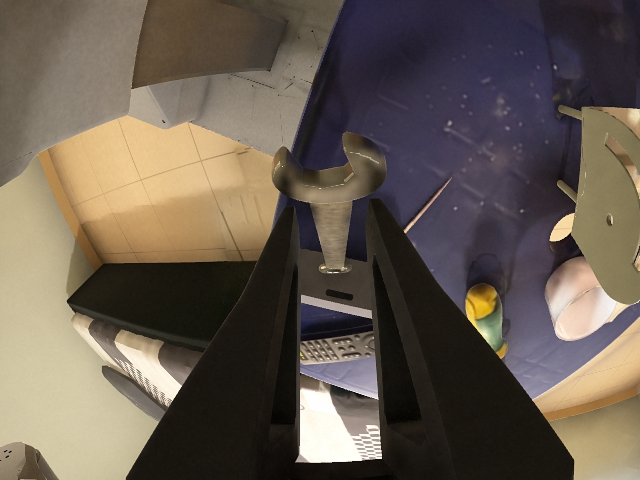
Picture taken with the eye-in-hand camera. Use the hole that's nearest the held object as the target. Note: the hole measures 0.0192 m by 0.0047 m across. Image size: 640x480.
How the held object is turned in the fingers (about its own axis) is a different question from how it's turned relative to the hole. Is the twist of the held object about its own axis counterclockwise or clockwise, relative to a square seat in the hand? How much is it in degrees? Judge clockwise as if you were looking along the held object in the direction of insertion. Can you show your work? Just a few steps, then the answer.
Across its leading end, its midline runs from (326, 271) to (344, 270)
Square in the fingers, that would run from (326, 271) to (344, 270)
So it's rolled about 0°
Answer: 0°
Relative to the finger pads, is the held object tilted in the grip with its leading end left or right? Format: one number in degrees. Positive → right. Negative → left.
2
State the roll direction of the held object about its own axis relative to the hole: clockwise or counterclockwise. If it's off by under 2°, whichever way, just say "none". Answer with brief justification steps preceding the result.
Across its leading end, its midline runs from (326, 271) to (344, 270)
Matched to the hole, that would run from (327, 268) to (343, 272)
So it's rolled about 16° counterclockwise
Answer: counterclockwise
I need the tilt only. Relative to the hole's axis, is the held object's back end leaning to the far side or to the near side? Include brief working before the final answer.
Leading end at (335, 270)
50 mm back along its center line: (334, 250)
If it were straight, that would be at (333, 224)
The difference has a component of 24.7 px to the near side
At about 2.08 px/mm, that's 24.7 / 2.08 = 11.9 mm
Its back end leans asin(11.9 / 50) = 14° that way, so its leading end points to the far side
Answer: near side
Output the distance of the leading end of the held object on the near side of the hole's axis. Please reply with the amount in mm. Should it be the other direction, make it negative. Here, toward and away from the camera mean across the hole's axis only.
-4.8
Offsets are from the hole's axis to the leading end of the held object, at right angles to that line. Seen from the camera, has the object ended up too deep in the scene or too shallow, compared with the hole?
Too deep
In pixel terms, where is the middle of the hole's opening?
(339, 294)
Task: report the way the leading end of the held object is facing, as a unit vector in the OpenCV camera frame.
[0.06, 0.27, 0.96]
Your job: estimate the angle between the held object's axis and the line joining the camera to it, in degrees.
9
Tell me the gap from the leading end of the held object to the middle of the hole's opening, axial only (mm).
30.2
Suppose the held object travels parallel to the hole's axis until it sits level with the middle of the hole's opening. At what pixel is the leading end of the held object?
(336, 288)
